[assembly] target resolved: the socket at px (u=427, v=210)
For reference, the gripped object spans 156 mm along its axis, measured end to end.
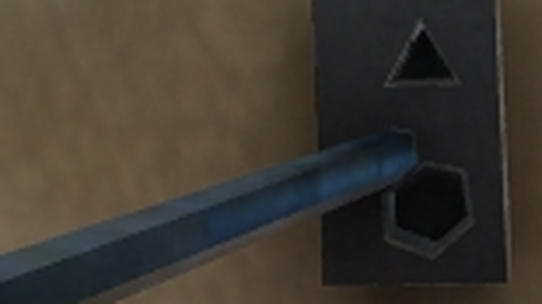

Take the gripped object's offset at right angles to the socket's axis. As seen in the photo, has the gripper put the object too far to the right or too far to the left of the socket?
It has put it too far to the left.

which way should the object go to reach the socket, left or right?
right

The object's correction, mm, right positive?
4.0 mm

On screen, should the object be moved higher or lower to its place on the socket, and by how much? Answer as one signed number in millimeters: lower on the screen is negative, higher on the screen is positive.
-7.3 mm

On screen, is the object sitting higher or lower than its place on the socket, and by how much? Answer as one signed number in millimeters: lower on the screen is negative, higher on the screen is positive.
+7.3 mm

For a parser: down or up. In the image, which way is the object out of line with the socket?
up

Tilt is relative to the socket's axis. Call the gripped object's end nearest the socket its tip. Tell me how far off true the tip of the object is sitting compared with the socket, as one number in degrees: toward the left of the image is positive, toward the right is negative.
-13.1°

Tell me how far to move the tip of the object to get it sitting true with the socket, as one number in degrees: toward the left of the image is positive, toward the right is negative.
13.1°

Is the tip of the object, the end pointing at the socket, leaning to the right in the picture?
Yes

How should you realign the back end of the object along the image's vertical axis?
Tilt it up
